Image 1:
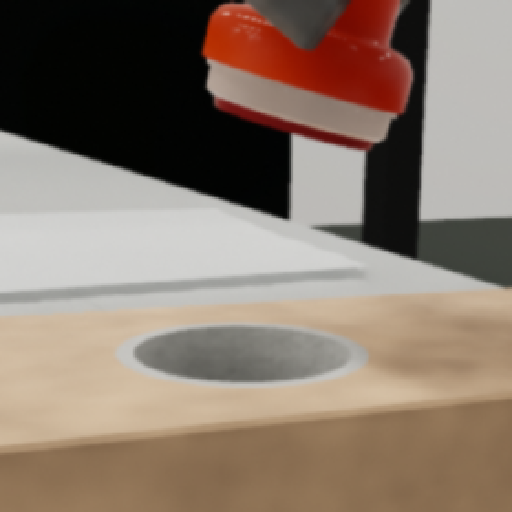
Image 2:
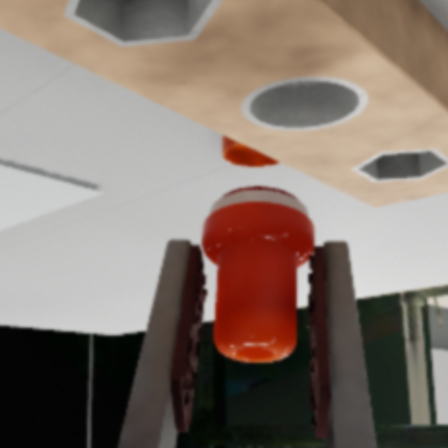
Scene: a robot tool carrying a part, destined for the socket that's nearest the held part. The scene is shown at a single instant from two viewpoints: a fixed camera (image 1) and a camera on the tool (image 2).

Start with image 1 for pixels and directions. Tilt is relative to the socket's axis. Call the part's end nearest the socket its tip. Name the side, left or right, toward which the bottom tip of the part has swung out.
left

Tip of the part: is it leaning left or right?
Left.

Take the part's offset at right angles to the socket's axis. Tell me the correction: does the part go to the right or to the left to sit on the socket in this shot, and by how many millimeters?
To the left, 5.7 millimeters

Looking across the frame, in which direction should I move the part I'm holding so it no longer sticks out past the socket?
To the left.

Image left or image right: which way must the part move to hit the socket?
Image left

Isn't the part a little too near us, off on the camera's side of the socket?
No

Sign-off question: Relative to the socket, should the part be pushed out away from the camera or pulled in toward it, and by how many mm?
In toward the camera, 10.5 mm

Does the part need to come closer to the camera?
Yes.
